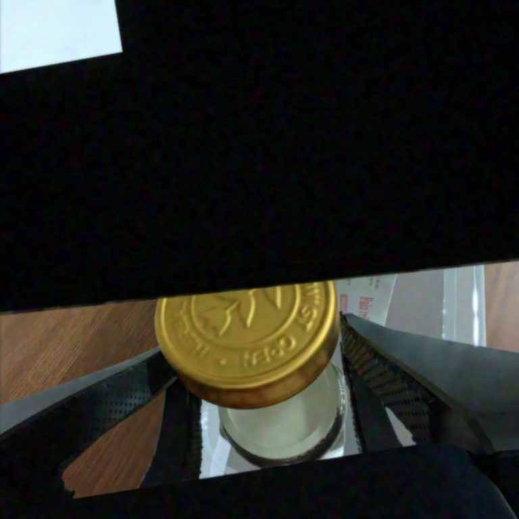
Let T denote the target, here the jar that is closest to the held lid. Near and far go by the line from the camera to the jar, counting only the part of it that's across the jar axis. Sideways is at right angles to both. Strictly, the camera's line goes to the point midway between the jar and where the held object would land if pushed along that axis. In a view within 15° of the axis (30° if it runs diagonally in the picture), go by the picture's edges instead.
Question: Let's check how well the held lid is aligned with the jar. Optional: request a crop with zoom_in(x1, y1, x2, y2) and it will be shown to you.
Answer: zoom_in(80, 170, 380, 470)
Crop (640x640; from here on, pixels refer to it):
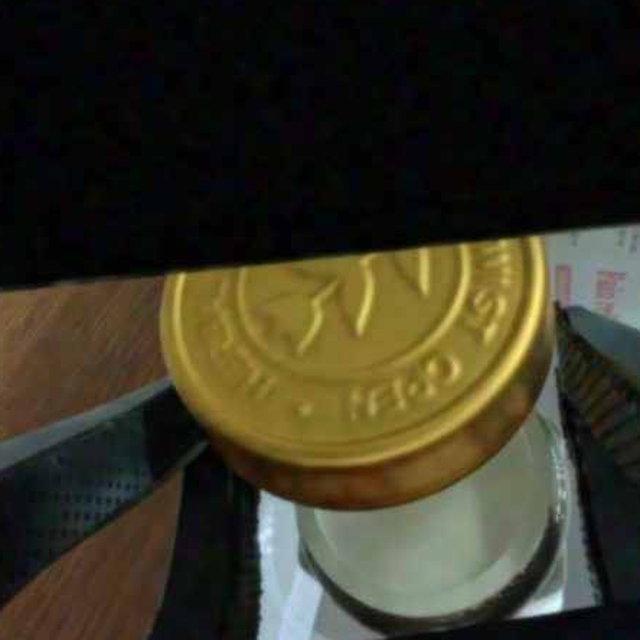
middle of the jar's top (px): (419, 469)
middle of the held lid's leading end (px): (366, 324)
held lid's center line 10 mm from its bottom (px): (348, 273)
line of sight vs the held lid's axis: 32.1°
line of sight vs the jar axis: 15.9°
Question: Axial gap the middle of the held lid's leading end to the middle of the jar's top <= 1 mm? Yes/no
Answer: no
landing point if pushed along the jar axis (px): (408, 414)
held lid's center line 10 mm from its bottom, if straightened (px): (346, 283)
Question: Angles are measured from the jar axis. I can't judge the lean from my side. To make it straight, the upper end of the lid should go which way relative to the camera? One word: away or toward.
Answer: toward
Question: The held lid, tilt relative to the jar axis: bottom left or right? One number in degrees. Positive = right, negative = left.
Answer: -3.2
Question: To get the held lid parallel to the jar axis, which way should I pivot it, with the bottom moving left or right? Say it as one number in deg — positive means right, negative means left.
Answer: 3.2
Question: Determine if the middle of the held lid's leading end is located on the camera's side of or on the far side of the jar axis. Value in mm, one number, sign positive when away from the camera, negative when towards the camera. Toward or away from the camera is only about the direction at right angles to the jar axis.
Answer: 7.5
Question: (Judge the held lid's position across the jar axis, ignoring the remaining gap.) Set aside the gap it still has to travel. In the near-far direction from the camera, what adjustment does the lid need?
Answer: Move it nearer the camera.
